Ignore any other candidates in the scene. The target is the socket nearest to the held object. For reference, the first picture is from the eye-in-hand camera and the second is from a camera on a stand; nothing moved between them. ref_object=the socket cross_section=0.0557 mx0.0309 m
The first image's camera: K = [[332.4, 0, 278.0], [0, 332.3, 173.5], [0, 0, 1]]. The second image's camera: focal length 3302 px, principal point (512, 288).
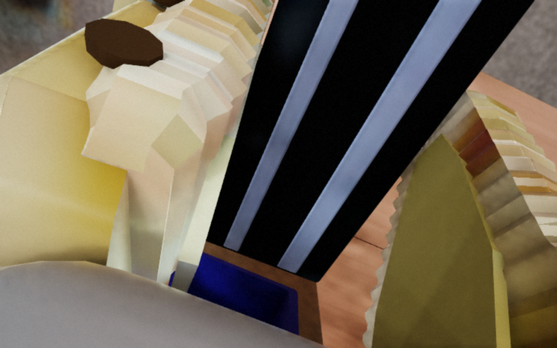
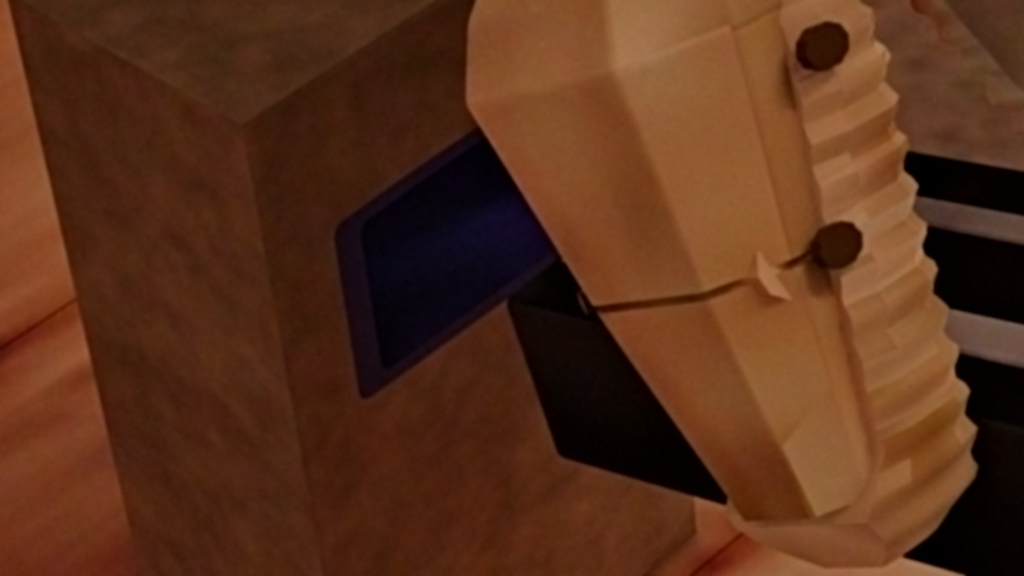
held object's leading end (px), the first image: (263, 237)
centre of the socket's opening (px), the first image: (236, 290)
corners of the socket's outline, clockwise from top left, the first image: (191, 251), (288, 290), (288, 335), (171, 289)
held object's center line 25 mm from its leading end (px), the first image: (284, 197)
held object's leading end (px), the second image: (647, 285)
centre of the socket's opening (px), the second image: (495, 212)
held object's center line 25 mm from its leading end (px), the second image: (764, 313)
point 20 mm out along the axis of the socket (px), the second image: (584, 261)
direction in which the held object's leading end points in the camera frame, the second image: [-0.67, -0.16, 0.72]
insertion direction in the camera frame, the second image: [-0.71, -0.40, 0.58]
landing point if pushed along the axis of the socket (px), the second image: (495, 202)
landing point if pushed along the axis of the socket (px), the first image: (235, 292)

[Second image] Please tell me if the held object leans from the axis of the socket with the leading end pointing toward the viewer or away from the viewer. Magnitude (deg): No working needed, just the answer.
11.3° away

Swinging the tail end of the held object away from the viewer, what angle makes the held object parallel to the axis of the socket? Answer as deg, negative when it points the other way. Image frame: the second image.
11.3

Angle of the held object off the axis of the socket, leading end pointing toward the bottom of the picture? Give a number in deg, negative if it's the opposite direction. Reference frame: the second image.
11.2

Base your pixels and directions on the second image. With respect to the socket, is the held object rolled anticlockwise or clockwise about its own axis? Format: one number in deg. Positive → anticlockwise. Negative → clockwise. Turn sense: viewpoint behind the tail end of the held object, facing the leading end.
0.6

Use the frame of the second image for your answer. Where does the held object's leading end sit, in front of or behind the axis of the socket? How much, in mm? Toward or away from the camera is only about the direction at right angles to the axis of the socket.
1.4 mm in front

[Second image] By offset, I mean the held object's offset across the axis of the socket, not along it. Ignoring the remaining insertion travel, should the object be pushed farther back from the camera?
Yes.
